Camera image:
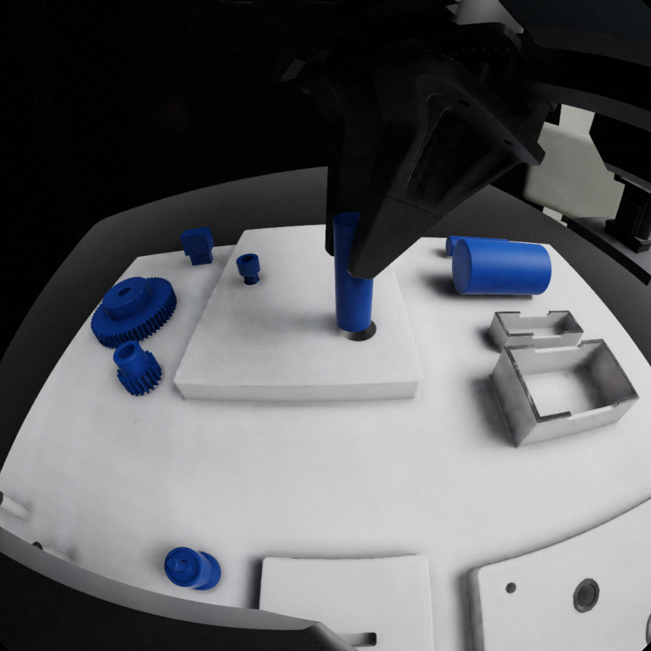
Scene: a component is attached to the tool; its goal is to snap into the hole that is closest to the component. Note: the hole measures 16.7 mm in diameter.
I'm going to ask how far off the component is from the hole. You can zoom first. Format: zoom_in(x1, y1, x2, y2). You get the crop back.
zoom_in(220, 140, 430, 350)
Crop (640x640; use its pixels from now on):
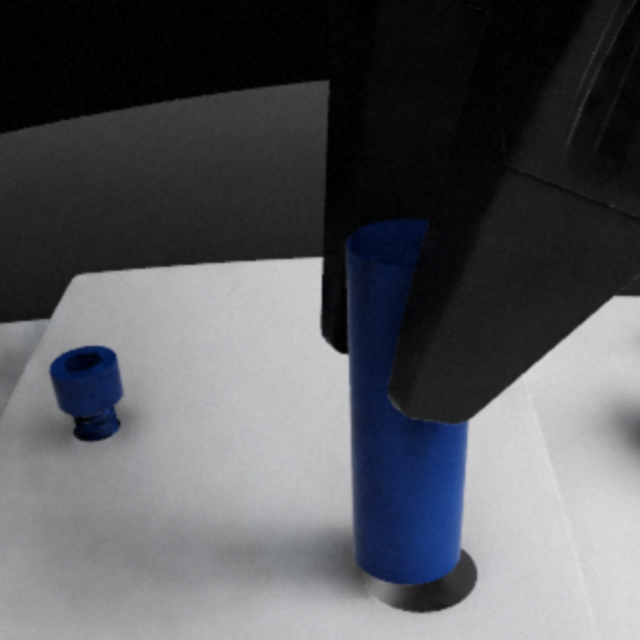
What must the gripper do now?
Tilt the component's top 2° nearer to the camera, pivoting on its lower end. Shift the component 0.0021 m to the right and 0.0019 m nearer to the camera. Then guide it straight in.
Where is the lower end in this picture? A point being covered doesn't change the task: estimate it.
(406, 552)
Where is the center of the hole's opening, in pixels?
(420, 572)
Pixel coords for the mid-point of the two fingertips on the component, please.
(401, 388)
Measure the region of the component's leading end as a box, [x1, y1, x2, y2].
[353, 520, 460, 587]
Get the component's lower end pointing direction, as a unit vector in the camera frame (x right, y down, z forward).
[0.04, 0.77, 0.64]
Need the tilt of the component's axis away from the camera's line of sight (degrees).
51°
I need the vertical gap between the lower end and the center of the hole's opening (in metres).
0.0023 m
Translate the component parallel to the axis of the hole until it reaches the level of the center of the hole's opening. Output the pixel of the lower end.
(406, 563)
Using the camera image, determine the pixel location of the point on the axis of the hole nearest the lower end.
(420, 560)
